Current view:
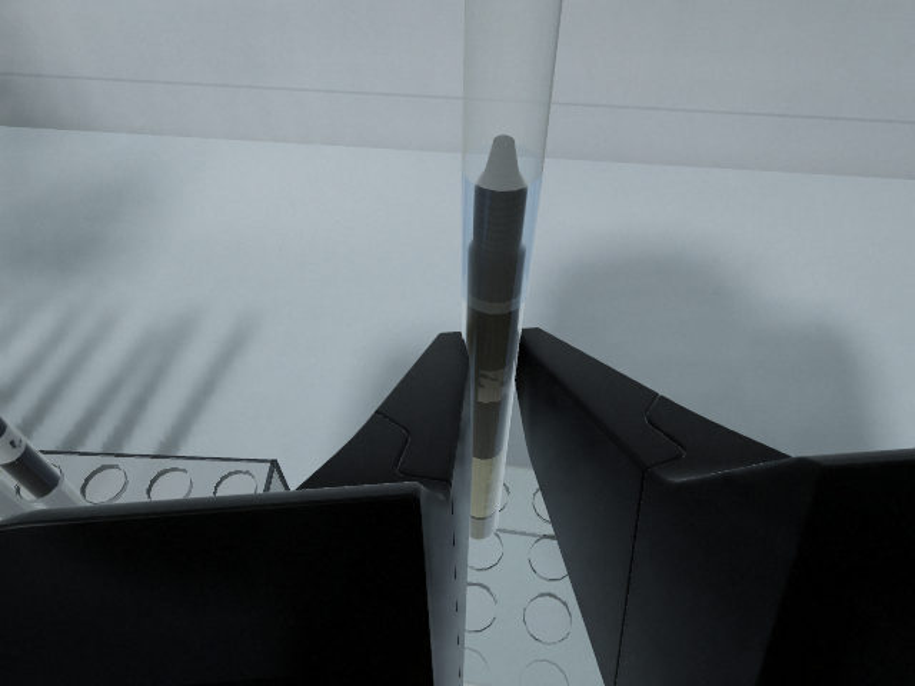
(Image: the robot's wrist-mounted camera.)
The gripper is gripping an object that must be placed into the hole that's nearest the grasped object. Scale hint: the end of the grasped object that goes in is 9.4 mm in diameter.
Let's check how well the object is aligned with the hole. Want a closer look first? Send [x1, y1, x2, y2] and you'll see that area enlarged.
[380, 460, 530, 610]
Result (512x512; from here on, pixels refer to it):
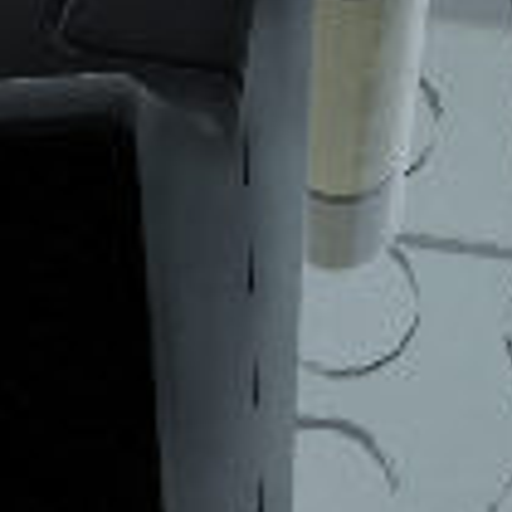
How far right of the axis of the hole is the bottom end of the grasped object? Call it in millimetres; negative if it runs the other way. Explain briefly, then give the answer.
Bottom at (336, 216), hole at (342, 295)
Gap along the axis ≈ 11.2 mm
Pushed straight in, it lands at (334, 274)
Its miss has a component of 8.5 px left
Scale that way ≈ 12.78 px/mm
Offset = 8.5 / 12.78 = 0.7 mm
So: -0.7
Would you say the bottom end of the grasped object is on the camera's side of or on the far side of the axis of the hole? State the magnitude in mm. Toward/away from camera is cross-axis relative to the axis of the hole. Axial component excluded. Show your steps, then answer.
Bottom at (336, 216), hole at (342, 295)
Gap along the axis ≈ 11.2 mm
Pushed straight in, it lands at (334, 274)
Its miss has a component of 20.9 px away from the camera
Scale that way ≈ 12.44 px/mm
Offset = 20.9 / 12.44 = 1.7 mm
So: 1.7 mm to the far side
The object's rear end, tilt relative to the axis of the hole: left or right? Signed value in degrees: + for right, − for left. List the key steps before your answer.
Bottom at (336, 216)
30 mm back along its center line: (348, 23)
If it were straight, that would be at (341, 26)
The difference has a component of 7.0 px right
At about 15.64 px/mm, that's 7.0 / 15.64 = 0.4 mm
Its rear end leans asin(0.4 / 30) = 1° that way, so its bottom points left
So: +1
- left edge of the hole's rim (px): (266, 292)
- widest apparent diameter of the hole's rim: 149 px
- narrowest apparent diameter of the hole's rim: 144 px
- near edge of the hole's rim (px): (340, 371)
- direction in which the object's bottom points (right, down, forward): [0.00, 0.63, 0.78]
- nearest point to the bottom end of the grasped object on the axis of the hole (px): (344, 238)
